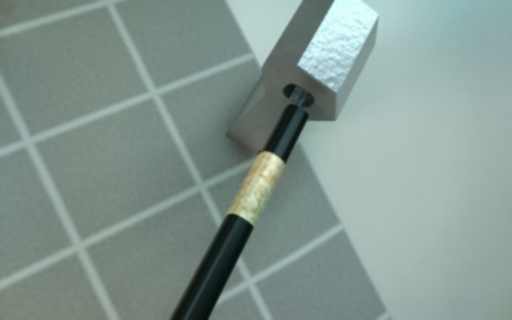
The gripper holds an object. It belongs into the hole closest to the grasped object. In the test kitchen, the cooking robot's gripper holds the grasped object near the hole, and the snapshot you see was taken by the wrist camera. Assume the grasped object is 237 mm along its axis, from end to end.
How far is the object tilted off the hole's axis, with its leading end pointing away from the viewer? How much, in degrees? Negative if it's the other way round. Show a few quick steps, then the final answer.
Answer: If it were straight, the object would be seen about 61° from end-on
It's seen about 51° from end-on
Its tail end leans 61 - 51 = 10° toward the viewer, so its leading end points away from the viewer
Answer: 10
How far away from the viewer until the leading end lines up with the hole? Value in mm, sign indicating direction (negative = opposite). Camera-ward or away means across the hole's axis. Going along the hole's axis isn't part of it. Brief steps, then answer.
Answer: Leading end at (296, 112), hole at (298, 95)
Gap along the axis ≈ 6.0 mm
Pushed straight in, it lands at (305, 96)
Its miss has a component of 2.9 px toward the viewer
Scale that way ≈ 1.76 px/mm
Offset = 2.9 / 1.76 = 1.6 mm
Answer: 1.6
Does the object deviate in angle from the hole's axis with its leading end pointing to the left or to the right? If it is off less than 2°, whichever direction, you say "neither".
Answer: neither
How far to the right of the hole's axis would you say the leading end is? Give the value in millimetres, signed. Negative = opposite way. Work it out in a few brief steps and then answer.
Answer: Leading end at (296, 112), hole at (298, 95)
Gap along the axis ≈ 6.0 mm
Pushed straight in, it lands at (305, 96)
Its miss has a component of 6.4 px to the right
Scale that way ≈ 3.42 px/mm
Offset = 6.4 / 3.42 = 1.9 mm
Answer: 1.9
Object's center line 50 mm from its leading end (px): (220, 259)
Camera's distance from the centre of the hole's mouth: 15.5 cm
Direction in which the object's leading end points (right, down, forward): [0.40, -0.74, 0.53]
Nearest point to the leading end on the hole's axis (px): (289, 111)
